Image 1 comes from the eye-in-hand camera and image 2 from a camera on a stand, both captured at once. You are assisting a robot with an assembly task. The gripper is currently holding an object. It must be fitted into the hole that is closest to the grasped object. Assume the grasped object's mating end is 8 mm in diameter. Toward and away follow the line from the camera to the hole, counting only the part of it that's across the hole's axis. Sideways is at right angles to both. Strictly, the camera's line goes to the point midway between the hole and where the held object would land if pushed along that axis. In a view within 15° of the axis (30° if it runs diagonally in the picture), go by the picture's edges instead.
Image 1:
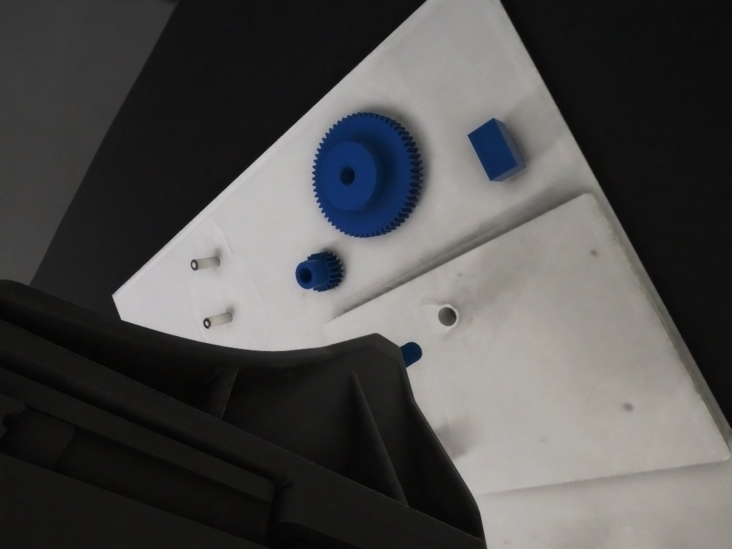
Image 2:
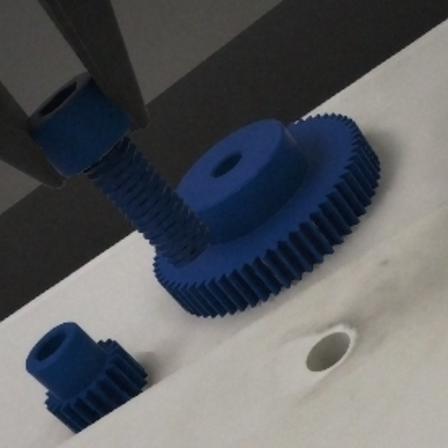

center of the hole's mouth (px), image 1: [447, 316]
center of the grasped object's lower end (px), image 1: [413, 351]
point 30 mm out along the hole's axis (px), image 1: [418, 333]
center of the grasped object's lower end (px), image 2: [191, 249]
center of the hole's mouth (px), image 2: [327, 351]
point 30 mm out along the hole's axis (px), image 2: [222, 224]
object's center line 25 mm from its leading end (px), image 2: [71, 118]
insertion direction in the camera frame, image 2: [0.52, 0.63, 0.57]
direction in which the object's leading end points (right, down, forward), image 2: [0.54, 0.63, 0.55]
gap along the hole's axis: 31.9 mm
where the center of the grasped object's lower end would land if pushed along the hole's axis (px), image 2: [309, 383]
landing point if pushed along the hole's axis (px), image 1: [444, 330]

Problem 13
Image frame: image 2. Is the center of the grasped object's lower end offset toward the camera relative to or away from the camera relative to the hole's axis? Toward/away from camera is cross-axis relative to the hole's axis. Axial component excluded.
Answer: toward

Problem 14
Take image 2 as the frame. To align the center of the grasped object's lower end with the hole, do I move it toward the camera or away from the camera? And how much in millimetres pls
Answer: away, 4.0 mm

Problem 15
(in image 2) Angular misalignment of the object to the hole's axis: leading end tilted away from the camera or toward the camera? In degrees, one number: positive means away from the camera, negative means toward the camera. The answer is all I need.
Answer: -1

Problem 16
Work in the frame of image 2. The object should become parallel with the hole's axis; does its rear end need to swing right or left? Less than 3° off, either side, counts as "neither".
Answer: neither

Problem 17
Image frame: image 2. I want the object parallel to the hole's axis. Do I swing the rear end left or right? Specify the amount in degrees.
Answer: right, 1°

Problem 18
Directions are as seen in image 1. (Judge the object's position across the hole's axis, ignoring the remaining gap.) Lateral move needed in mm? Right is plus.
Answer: 1.2 mm

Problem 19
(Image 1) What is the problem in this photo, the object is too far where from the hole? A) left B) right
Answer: A
